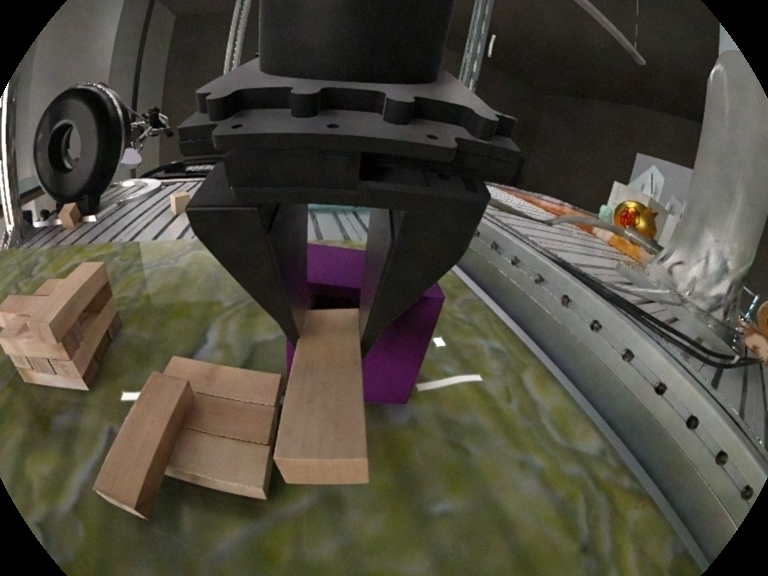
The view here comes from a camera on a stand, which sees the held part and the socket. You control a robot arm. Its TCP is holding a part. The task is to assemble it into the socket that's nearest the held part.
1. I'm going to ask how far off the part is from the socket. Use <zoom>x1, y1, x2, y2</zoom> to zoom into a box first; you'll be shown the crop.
<zoom>160, 280, 430, 550</zoom>
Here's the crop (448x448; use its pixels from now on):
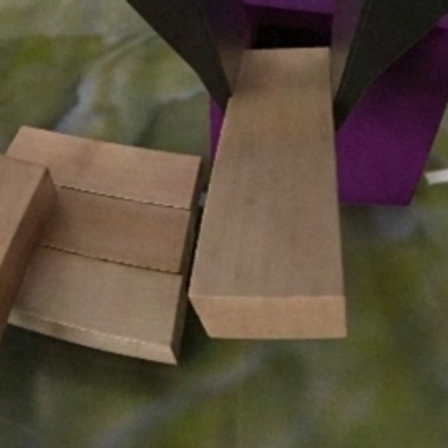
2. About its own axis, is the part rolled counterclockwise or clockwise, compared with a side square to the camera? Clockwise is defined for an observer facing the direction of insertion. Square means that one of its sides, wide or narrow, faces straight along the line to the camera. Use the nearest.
counterclockwise
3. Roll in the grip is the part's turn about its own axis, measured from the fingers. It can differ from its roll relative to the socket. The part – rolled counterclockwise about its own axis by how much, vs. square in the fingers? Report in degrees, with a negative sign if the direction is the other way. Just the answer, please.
5.5
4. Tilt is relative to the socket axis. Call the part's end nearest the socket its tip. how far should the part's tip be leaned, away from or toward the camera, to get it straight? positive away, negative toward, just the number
-4.0°
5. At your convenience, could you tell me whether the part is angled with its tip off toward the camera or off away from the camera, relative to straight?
Away
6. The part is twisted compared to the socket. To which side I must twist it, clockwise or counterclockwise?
Clockwise
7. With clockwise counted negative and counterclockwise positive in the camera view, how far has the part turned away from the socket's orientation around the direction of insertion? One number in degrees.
+9.7°
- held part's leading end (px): x=287, y=71
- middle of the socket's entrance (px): x=296, y=54
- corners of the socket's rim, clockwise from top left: x=251, y=22, x=347, y=34, x=338, y=83, x=248, y=73
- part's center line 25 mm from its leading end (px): x=282, y=129
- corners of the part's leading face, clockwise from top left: x=241, y=49, x=330, y=46, x=331, y=91, x=247, y=94
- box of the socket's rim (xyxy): [248, 22, 347, 83]
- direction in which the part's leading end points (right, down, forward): [-0.10, -0.44, 0.89]
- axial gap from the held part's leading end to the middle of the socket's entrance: 8 mm
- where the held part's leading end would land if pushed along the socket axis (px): x=288, y=55
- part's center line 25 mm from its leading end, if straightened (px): x=281, y=134
